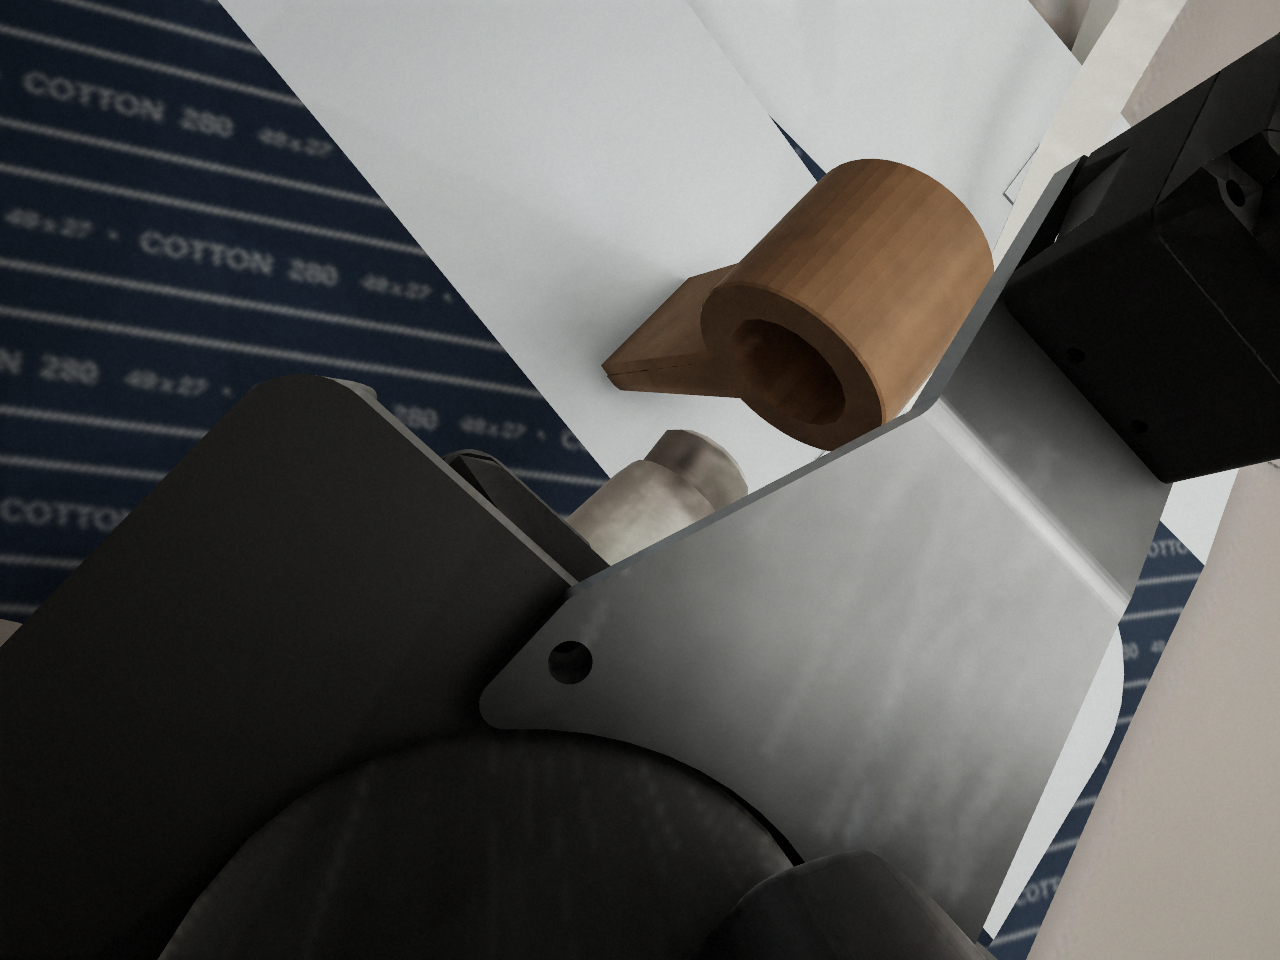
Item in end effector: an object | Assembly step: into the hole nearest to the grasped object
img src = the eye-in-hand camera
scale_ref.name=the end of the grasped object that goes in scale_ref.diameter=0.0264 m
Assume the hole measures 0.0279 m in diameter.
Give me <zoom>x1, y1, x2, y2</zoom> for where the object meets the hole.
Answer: <zoom>550, 220, 920, 590</zoom>
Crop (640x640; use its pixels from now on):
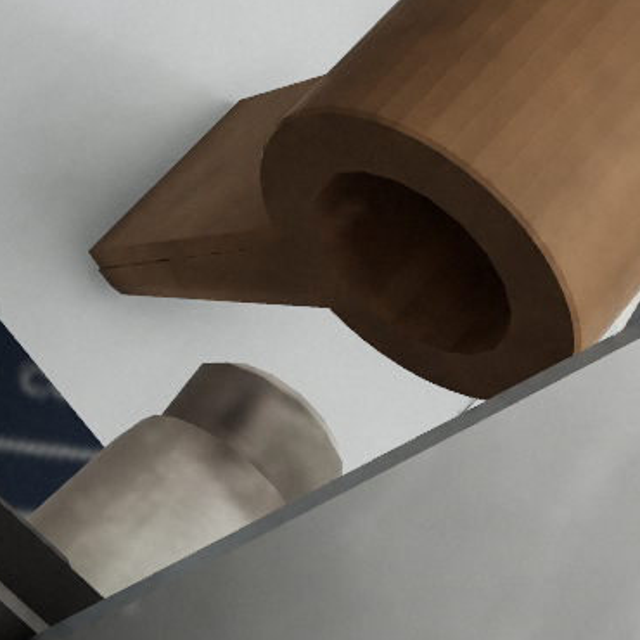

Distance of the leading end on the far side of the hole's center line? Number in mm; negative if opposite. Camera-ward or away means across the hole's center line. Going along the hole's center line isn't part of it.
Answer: +15

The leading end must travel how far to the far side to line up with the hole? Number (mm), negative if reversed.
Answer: -15

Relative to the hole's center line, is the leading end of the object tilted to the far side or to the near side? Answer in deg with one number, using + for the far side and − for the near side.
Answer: +3

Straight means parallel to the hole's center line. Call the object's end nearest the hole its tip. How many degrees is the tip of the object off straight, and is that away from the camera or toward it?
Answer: 3°, away from the camera
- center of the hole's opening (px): [407, 266]
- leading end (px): [276, 417]
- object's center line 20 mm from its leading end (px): [177, 536]
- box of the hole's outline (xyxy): [312, 171, 509, 354]
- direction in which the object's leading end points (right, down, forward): [0.61, -0.71, 0.36]
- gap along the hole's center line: 19 mm
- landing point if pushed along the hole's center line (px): [368, 313]
